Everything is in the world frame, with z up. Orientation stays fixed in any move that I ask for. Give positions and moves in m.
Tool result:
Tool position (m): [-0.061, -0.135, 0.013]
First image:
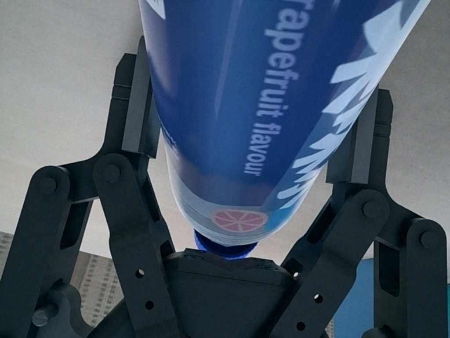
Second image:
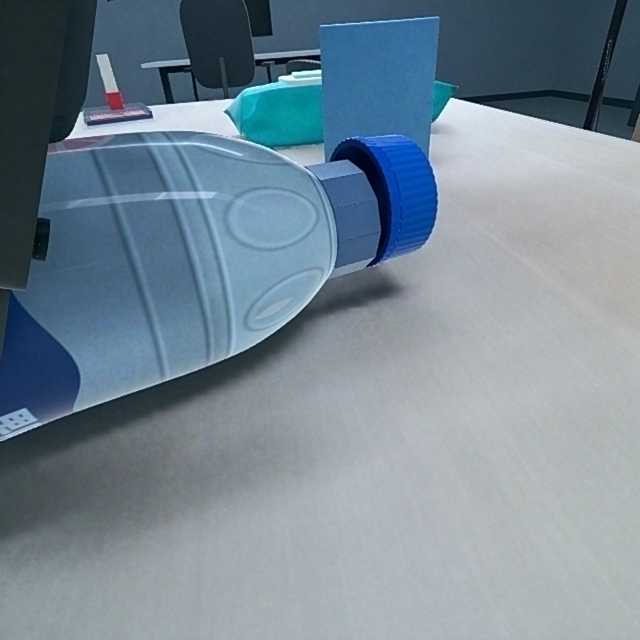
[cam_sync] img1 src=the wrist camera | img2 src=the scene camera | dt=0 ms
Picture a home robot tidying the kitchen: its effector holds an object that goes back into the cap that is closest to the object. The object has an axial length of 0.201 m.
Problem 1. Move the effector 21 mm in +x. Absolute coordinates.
[-0.040, -0.135, 0.013]
